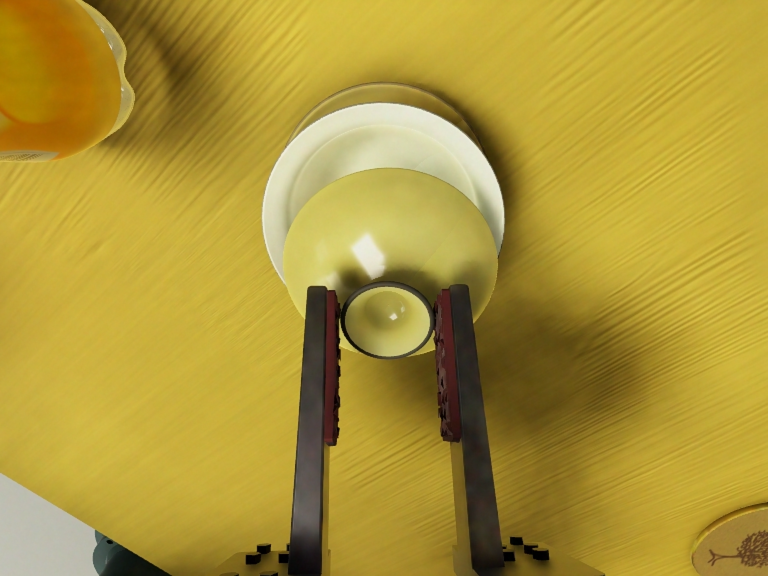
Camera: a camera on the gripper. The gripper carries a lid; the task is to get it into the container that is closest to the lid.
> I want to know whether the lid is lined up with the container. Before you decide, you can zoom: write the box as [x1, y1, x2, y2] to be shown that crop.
[190, 10, 640, 460]
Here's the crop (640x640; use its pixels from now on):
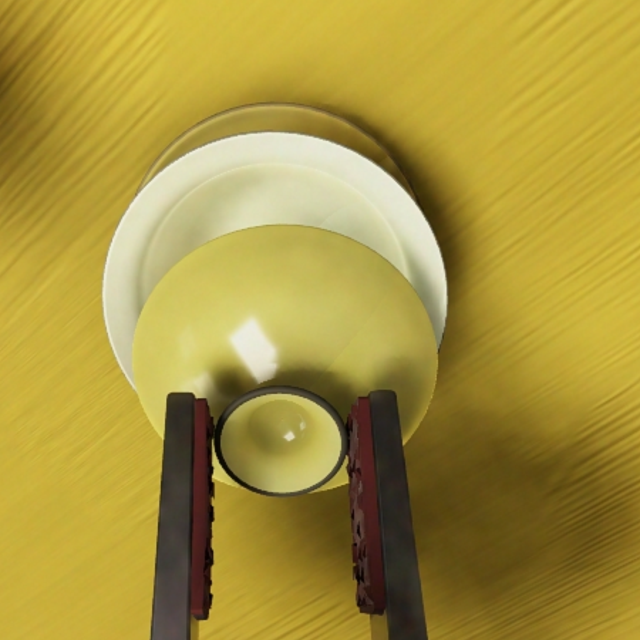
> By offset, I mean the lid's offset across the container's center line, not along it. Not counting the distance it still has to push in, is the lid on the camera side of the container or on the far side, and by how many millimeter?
On the far side, 9.3 mm.
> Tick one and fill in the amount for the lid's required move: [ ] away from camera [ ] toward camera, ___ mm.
Toward camera, 9.3 mm
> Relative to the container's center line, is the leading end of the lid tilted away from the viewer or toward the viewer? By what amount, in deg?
Toward, 3.3°
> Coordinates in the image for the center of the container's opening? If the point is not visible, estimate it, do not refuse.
(273,316)
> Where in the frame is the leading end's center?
(283,373)
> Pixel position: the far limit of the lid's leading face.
(272,490)
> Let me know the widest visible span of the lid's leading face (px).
303 px
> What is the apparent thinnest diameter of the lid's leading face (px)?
266 px
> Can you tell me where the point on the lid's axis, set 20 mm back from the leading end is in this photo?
(281,416)
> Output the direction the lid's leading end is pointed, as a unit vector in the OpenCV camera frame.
[0.03, -0.51, 0.86]
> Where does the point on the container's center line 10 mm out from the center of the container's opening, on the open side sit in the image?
(271,330)
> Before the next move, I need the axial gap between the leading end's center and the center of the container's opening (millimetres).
14.5 mm
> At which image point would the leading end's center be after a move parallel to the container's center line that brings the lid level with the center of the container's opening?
(285,350)
